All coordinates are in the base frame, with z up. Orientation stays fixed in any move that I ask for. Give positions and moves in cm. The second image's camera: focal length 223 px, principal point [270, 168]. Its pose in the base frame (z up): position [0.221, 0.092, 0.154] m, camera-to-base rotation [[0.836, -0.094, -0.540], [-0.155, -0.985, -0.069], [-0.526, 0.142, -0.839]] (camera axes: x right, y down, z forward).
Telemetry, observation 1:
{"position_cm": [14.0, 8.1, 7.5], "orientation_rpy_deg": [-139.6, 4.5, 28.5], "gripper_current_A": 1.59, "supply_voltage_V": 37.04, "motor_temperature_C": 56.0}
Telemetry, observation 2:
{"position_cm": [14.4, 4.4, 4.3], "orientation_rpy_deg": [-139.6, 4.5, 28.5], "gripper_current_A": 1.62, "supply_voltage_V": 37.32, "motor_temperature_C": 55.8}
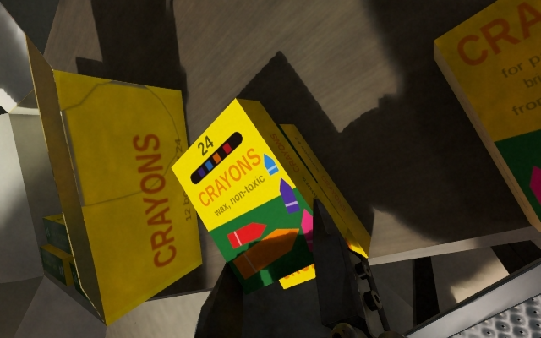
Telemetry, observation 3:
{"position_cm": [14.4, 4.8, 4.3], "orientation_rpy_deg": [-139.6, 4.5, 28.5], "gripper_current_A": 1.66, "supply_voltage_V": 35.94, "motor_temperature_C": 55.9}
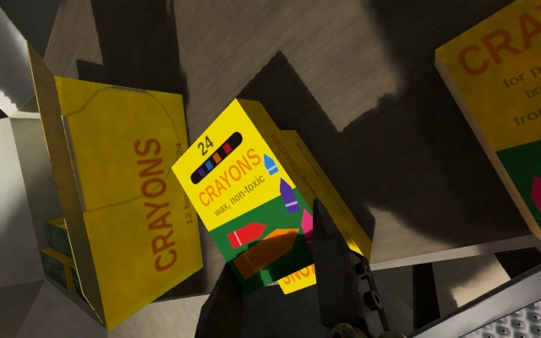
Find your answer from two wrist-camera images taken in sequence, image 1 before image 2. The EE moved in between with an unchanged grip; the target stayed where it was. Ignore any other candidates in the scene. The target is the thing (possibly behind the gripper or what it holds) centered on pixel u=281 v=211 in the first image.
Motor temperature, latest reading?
55.9 C
